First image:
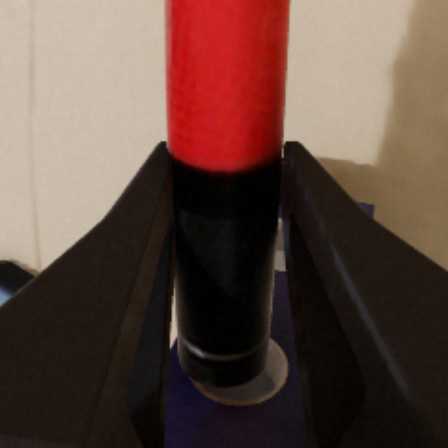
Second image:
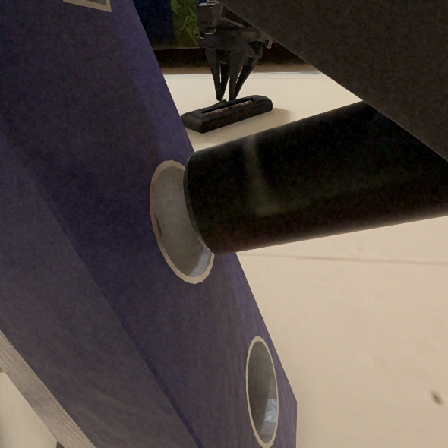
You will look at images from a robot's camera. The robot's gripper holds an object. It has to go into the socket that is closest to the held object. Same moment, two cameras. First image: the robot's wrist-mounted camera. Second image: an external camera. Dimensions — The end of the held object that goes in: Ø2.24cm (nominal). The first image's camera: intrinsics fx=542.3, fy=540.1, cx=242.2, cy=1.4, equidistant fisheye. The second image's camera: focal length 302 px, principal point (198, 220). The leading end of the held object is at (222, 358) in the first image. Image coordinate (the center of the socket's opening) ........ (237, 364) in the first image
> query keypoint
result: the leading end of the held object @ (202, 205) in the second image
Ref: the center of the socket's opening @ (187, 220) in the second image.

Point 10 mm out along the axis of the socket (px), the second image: (231, 209)
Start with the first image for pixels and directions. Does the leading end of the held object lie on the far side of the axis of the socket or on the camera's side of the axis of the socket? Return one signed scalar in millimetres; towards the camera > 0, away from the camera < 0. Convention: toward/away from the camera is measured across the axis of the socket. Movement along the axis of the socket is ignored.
0.4
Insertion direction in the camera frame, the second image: [-0.88, 0.22, 0.43]
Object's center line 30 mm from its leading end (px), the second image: (353, 169)
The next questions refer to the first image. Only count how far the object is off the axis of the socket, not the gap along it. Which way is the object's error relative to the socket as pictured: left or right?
Left
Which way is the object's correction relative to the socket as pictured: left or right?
Right
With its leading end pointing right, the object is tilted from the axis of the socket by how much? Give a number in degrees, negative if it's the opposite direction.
4
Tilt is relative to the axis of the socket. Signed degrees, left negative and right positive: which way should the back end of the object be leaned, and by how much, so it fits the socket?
+4°
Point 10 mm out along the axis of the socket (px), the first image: (240, 343)
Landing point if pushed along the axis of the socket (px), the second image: (190, 208)
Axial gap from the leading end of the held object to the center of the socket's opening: 2.8 mm
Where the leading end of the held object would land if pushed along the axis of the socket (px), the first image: (222, 364)
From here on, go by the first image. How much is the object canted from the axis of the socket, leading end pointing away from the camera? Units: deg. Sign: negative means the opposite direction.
-4
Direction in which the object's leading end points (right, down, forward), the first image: [-0.02, 0.98, 0.22]
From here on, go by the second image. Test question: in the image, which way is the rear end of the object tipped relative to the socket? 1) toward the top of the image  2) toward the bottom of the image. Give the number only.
2
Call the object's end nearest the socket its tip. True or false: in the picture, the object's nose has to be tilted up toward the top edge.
False
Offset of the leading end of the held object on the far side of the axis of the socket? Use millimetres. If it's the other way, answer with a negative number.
3.1
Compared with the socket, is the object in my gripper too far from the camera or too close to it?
It's too far from the camera.
